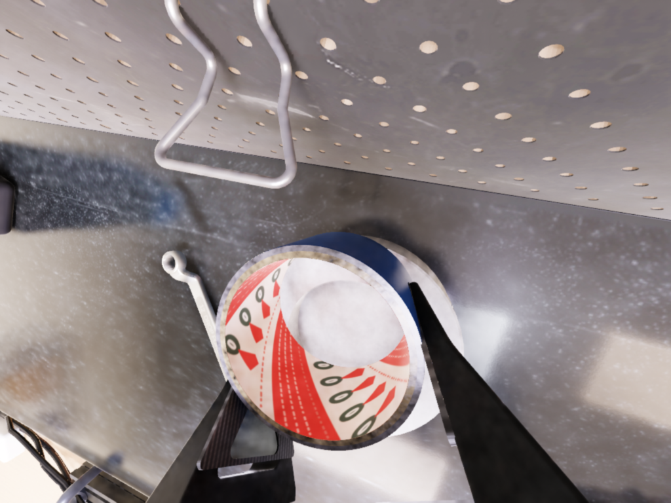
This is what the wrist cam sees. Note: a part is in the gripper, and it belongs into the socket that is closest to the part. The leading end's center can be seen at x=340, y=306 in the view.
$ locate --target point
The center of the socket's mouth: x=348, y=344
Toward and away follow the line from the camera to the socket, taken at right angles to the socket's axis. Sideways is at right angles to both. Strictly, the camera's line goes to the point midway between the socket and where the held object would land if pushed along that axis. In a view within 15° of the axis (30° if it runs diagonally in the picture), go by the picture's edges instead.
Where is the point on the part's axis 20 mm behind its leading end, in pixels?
x=329, y=321

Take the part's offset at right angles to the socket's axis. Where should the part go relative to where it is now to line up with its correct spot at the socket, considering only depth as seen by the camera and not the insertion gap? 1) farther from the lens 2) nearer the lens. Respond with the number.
1

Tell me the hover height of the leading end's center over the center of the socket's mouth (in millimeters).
13.8

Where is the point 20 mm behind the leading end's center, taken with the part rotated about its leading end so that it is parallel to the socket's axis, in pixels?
x=329, y=322

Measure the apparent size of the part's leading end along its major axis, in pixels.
152

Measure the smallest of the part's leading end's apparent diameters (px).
136

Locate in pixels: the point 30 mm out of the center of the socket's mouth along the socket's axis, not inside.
x=334, y=375

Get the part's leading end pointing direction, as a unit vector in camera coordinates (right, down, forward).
[0.27, -0.17, 0.95]
